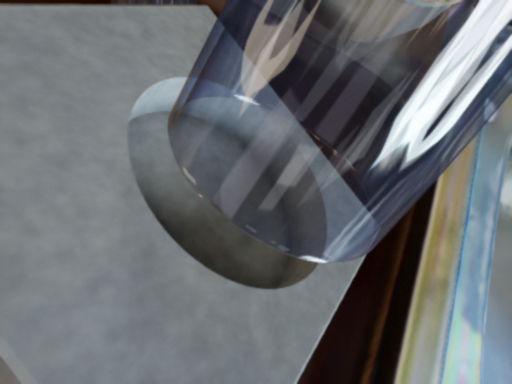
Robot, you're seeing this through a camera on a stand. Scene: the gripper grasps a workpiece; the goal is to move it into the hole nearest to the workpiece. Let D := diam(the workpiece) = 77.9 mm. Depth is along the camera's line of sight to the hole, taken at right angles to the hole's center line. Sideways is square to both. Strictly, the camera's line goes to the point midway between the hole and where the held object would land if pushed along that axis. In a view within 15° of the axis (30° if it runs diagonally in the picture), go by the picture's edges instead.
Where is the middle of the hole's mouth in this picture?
(242, 172)

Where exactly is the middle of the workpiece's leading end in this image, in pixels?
(279, 167)

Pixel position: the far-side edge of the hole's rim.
(289, 136)

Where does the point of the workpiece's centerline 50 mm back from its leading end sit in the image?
(375, 29)

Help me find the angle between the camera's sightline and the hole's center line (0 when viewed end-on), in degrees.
52°

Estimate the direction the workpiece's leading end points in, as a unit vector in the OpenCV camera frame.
[-0.46, 0.68, 0.57]

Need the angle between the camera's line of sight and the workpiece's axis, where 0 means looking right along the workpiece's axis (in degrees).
60°

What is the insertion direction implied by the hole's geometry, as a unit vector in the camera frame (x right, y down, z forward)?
[-0.62, 0.49, 0.62]

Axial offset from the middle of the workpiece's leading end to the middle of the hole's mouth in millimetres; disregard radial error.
11 mm

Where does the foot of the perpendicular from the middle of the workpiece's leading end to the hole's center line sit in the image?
(263, 154)

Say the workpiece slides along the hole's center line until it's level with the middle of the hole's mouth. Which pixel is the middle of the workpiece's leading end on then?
(258, 184)

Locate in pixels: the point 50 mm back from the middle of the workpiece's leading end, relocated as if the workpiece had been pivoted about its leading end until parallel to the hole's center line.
(408, 63)

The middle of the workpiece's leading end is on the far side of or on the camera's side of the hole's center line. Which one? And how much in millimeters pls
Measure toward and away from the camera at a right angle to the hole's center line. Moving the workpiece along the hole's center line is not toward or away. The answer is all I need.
far side, 3 mm

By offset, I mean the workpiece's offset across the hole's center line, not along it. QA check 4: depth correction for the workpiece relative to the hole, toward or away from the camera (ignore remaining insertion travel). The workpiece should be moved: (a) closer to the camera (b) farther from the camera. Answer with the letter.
a

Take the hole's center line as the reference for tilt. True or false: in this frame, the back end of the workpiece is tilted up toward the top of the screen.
True

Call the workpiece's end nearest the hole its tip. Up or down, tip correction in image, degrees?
Up 14°
